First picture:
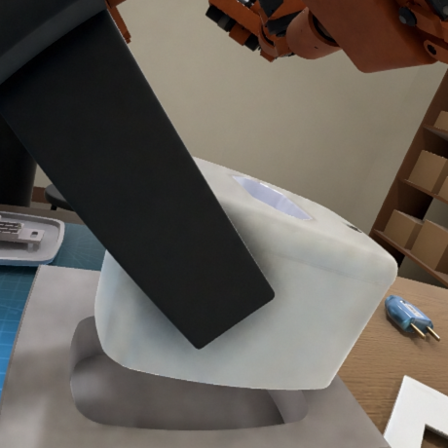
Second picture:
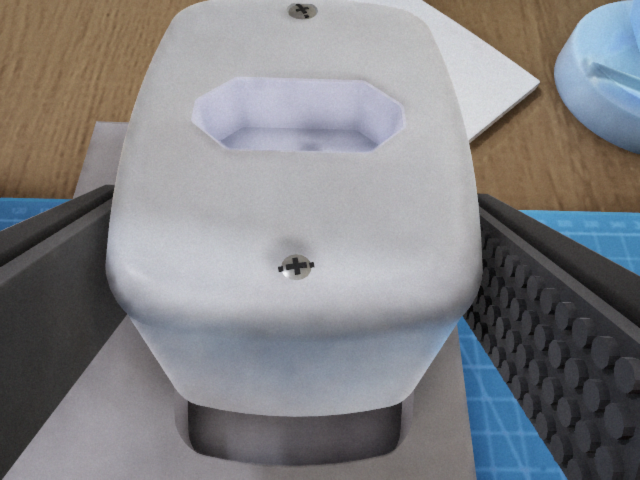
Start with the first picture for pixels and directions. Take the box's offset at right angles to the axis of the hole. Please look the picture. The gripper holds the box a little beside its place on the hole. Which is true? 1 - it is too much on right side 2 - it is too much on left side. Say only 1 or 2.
1

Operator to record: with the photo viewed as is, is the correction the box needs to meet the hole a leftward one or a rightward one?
Leftward

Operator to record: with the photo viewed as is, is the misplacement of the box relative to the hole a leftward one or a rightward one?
Rightward

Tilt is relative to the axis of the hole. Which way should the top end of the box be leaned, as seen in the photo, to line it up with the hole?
Left

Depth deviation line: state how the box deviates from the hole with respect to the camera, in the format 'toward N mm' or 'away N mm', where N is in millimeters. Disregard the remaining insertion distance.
away 1.5 mm

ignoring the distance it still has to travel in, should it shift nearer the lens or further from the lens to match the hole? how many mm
nearer the lens, 1.5 mm
